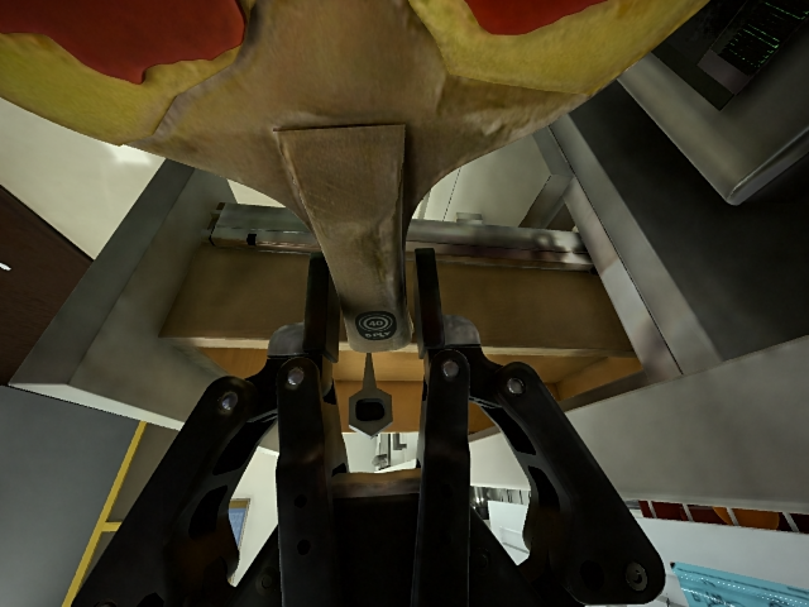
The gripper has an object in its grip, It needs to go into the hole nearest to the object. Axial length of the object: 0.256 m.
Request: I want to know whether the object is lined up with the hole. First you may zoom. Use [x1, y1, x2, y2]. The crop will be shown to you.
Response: [200, 60, 620, 480]
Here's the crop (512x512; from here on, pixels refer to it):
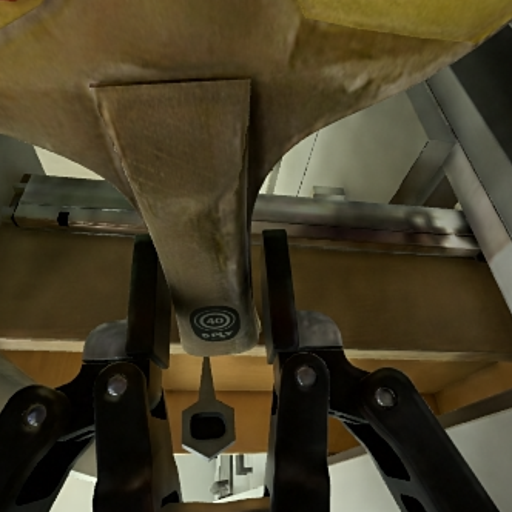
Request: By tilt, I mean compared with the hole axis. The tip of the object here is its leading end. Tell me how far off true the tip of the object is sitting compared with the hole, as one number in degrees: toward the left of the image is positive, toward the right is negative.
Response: -6°
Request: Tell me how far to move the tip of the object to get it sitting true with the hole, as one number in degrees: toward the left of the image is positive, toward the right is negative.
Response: 6°
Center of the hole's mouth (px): (208, 425)
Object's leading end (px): (221, 330)
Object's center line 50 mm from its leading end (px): (210, 257)
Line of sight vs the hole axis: 11°
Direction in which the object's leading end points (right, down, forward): [-0.01, 0.52, 0.86]
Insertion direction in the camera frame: [-0.11, 0.52, 0.85]
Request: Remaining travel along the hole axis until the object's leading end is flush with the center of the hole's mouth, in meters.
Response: Unclear from nearly end-on: probably 0.2000 to 0.2360 m. A side view would settle it.
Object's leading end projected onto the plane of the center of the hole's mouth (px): (212, 427)
